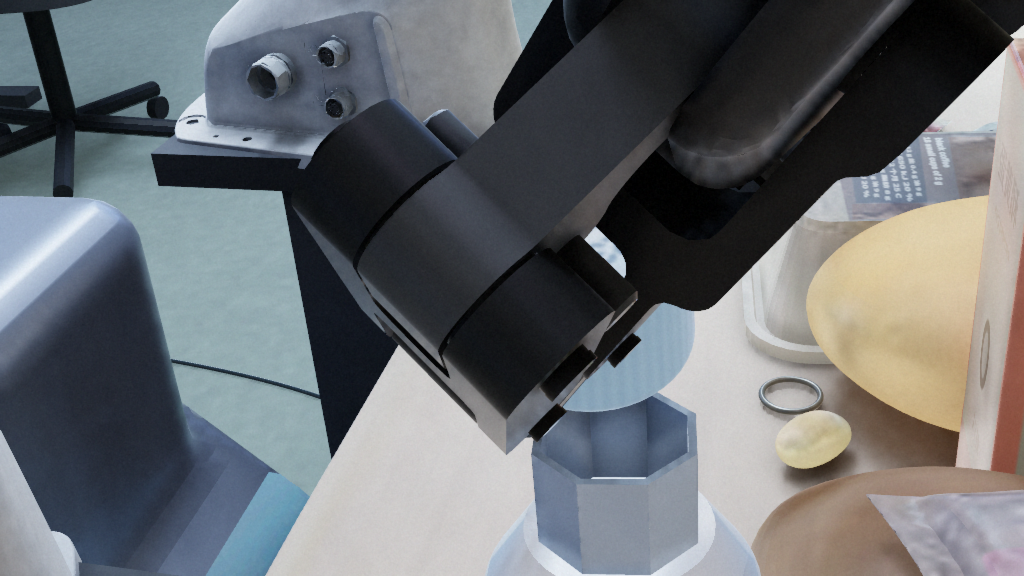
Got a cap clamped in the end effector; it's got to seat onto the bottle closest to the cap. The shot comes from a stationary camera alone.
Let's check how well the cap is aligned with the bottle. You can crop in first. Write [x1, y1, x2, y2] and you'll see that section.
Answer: [340, 120, 760, 540]
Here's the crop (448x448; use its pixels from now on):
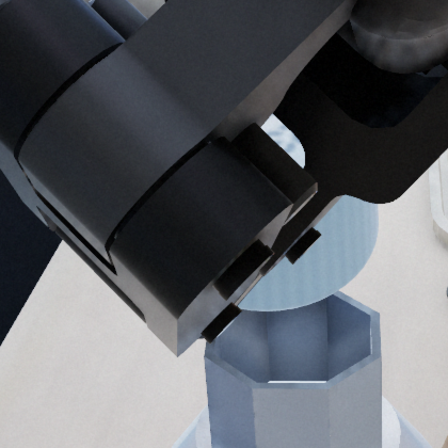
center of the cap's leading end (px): (269, 230)
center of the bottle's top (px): (292, 334)
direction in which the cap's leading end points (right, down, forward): [0.10, 0.71, 0.70]
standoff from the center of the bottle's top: 11.2 mm
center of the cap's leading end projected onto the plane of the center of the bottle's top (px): (272, 289)

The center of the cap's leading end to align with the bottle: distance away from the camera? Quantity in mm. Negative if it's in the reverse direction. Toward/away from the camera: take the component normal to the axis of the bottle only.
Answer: -12.3

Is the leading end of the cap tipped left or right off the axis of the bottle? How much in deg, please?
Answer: 0.7° right

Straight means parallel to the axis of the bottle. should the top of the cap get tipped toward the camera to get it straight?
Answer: no

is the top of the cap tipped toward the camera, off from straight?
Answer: yes
